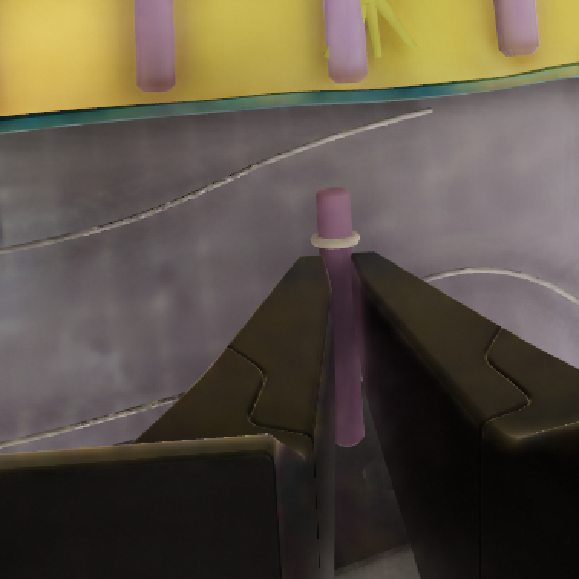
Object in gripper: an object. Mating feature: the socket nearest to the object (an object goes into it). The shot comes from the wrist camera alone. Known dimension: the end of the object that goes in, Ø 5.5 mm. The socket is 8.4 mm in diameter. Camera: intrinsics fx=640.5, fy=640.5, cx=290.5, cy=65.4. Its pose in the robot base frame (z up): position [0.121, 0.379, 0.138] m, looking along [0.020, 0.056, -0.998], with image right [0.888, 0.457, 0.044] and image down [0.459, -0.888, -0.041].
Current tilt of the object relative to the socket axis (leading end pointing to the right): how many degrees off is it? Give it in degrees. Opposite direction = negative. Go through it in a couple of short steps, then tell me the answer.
Leading end at (347, 439)
30 mm back along its center line: (336, 251)
If it were straight, that would be at (336, 250)
The difference has a component of 0.0 px to the right
At about 6.2 px/mm, that's 0.0 / 6.2 = 0.0 mm
Its back end leans asin(0.0 / 30) = 0° that way
Answer: 0
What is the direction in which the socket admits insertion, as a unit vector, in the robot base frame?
[0.51, -0.86, 0.00]
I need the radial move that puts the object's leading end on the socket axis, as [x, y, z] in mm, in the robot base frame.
[5.2, 3.1, 2.9]
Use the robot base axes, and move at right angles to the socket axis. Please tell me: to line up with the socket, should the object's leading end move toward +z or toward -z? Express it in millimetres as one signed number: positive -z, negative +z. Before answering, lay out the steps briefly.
Move to the right ≈ 6.4 mm, along [0.85, 0.50, 0.13]
Move further from the camera ≈ -2.1 mm, along [0.11, 0.07, -0.99]
z: 6.4 × 0.13 + -2.1 × -0.99 = 2.9 mm
Answer: -2.9
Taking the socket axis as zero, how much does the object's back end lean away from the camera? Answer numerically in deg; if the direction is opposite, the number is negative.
-1
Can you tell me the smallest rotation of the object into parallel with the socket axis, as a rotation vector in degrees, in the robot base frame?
[-1, 0, 0]
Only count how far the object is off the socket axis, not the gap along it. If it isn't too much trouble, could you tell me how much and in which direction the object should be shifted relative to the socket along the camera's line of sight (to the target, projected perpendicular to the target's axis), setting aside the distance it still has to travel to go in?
2.1 mm toward the camera
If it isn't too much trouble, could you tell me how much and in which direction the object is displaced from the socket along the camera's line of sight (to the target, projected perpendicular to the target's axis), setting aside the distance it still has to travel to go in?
2.1 mm away from the camera
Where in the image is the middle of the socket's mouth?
(389, 473)
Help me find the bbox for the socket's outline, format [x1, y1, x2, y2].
[362, 457, 417, 490]
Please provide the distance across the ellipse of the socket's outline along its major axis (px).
56 px
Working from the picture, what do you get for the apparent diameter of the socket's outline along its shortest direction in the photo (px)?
33 px
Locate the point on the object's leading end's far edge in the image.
(347, 430)
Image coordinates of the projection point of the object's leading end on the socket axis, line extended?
(388, 446)
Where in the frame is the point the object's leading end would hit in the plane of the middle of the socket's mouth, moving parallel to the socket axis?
(348, 465)
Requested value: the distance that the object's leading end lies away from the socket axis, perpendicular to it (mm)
6.7 mm
